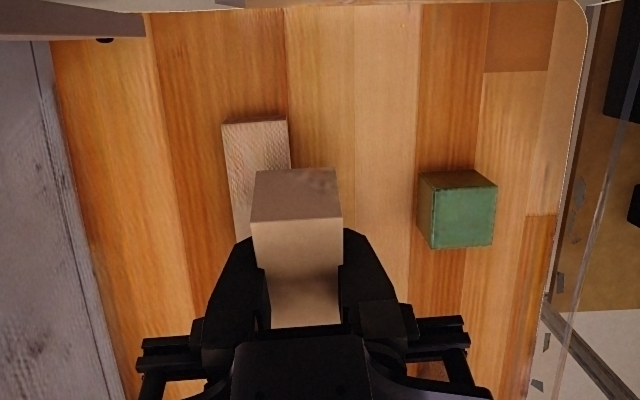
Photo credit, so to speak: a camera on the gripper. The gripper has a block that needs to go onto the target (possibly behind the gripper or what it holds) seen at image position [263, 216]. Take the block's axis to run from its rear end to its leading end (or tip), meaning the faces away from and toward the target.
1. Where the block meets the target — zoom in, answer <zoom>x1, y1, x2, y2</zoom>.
<zoom>80, 20, 460, 400</zoom>
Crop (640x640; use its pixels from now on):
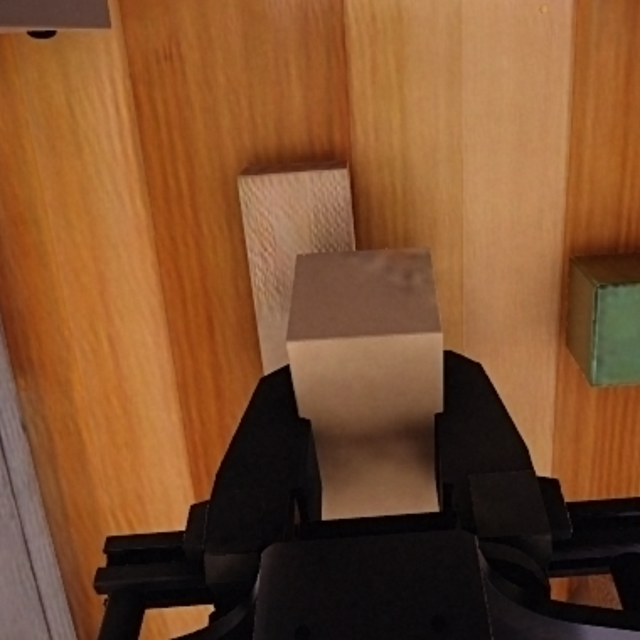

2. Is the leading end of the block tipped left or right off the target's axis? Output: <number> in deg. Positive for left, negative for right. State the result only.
3

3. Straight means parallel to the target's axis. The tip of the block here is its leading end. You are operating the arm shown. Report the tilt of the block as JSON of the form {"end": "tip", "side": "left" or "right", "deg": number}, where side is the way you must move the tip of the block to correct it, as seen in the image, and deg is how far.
{"end": "tip", "side": "right", "deg": 3}

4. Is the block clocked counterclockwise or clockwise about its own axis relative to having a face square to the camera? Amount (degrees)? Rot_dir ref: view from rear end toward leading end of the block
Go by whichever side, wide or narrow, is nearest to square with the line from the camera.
3° counterclockwise

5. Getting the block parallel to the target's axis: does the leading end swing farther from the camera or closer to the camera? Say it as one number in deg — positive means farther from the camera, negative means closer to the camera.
17

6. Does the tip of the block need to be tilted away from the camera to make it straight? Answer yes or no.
yes

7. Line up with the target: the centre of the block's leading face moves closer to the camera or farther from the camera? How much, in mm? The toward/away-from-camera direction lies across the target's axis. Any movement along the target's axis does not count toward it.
8.8 mm farther

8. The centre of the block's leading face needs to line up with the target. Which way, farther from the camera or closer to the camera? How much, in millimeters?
8.8 mm farther

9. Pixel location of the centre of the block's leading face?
(372, 353)

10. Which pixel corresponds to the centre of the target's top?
(309, 330)

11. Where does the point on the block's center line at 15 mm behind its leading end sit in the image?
(373, 398)

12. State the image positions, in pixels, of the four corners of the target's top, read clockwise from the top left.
(235, 174), (348, 167), (372, 464), (275, 470)

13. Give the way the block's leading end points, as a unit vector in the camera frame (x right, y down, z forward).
[-0.05, -0.62, 0.78]

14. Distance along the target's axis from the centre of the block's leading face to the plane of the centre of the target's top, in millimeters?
30.0 mm

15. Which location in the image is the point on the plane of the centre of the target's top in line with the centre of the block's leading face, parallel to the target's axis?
(372, 309)

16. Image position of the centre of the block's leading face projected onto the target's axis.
(298, 377)

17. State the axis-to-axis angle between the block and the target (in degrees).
18
